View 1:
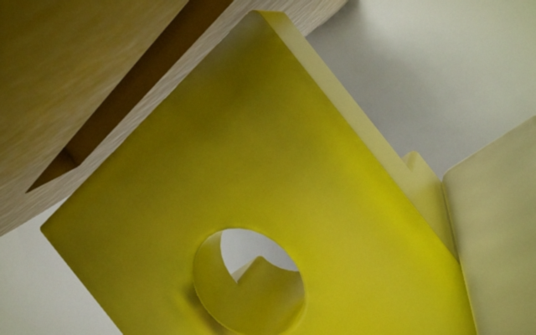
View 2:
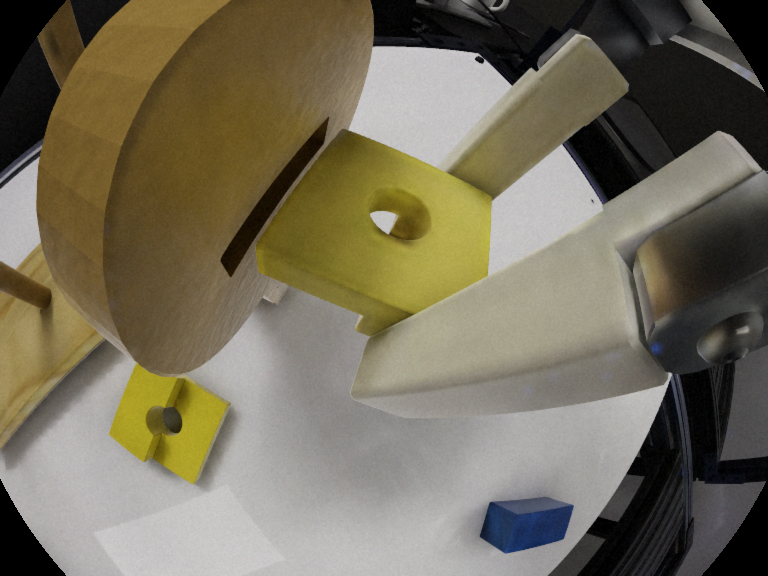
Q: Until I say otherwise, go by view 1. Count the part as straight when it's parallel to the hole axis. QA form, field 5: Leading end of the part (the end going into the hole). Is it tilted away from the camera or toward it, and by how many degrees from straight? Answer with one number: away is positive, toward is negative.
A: 3.5°
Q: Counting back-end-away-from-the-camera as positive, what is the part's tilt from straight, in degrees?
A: -3.5 degrees
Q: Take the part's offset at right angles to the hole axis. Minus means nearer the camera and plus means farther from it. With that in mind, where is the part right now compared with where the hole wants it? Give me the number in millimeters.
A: -3 mm
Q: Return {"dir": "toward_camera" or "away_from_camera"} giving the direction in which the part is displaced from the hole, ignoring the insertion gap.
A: {"dir": "toward_camera"}
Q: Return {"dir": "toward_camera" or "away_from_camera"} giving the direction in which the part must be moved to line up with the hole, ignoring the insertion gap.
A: {"dir": "away_from_camera"}
